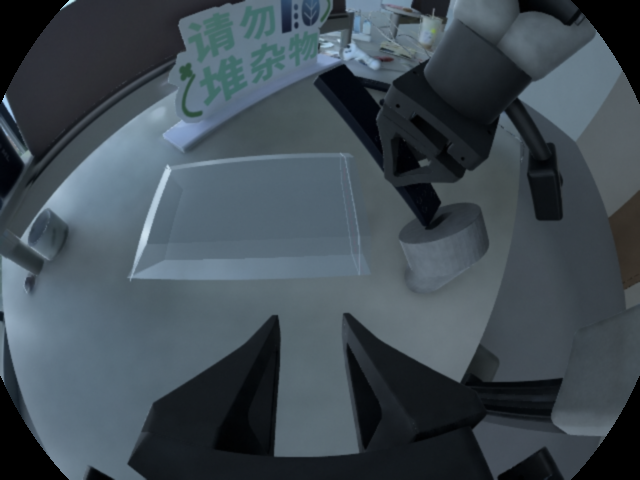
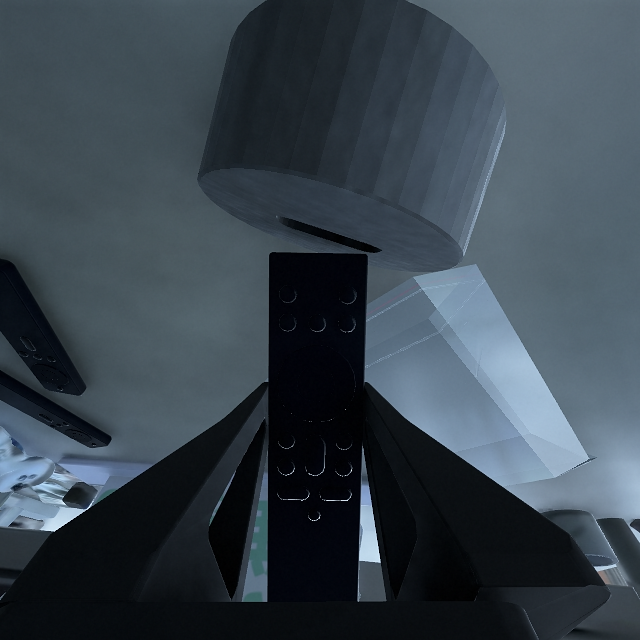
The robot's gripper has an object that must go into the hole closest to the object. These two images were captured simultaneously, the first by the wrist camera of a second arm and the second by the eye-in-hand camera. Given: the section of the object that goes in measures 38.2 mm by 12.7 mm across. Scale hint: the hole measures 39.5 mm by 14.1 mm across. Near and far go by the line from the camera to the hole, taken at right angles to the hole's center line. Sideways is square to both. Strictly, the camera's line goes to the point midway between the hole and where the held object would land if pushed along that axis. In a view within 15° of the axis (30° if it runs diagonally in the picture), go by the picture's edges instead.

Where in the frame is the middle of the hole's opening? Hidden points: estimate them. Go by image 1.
(438, 220)

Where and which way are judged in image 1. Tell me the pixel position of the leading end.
(432, 214)

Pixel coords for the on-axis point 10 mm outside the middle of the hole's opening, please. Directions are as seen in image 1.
(435, 211)

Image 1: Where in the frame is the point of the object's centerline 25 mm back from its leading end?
(420, 195)

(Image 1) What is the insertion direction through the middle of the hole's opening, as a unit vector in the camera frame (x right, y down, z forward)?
[0.45, 0.87, 0.20]

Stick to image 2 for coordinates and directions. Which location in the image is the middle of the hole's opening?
(329, 236)

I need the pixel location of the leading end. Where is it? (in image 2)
(318, 254)

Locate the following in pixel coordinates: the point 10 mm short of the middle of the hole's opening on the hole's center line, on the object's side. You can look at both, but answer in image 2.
(321, 262)

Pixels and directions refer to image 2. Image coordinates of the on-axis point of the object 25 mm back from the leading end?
(317, 316)

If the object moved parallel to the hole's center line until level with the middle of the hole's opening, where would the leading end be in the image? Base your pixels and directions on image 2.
(323, 238)

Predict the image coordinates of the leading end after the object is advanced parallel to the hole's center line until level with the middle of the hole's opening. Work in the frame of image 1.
(434, 220)

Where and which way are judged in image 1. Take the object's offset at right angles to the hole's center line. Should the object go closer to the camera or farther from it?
Closer

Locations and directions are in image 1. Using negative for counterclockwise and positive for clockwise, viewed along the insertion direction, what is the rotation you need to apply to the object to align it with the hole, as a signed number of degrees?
+6°

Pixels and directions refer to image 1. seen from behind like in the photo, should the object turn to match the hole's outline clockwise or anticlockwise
clockwise

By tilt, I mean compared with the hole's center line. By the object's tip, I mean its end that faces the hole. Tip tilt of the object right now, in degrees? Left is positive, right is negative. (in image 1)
-9°

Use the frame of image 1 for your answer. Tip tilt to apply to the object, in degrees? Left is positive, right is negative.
+9°

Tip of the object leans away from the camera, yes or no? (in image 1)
Yes

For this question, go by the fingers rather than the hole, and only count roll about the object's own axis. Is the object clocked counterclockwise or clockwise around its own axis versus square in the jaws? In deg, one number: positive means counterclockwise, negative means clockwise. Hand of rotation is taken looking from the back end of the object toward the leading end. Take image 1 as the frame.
0

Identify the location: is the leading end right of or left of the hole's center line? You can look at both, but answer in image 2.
left

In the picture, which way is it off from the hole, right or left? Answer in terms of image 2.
left
